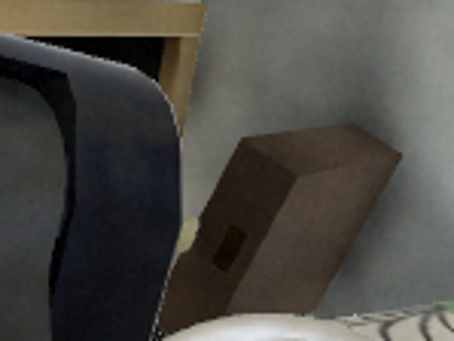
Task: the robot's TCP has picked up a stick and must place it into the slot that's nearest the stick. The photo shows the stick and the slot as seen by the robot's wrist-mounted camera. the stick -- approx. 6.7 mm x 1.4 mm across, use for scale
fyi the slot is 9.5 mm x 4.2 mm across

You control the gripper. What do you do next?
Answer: Turn the stick 10° clockwise, as seen from its rear end. Shift the stick 4.8 mm toward the bottom of the picture and 2.1 mm to the far side. Then guide it straight in.
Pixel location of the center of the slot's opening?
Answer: [229, 248]
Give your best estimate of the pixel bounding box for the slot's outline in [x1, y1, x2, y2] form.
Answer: [210, 222, 248, 274]
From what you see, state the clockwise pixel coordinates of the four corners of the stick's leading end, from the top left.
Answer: [195, 214], [201, 217], [191, 249], [185, 246]
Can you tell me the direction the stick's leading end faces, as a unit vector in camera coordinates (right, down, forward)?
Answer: [0.44, -0.12, 0.89]
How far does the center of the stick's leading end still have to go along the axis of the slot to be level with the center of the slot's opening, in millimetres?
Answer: 16.7 mm
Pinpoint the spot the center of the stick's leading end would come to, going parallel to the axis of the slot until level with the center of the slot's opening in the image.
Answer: [232, 222]
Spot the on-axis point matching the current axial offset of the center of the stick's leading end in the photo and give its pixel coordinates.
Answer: [190, 259]
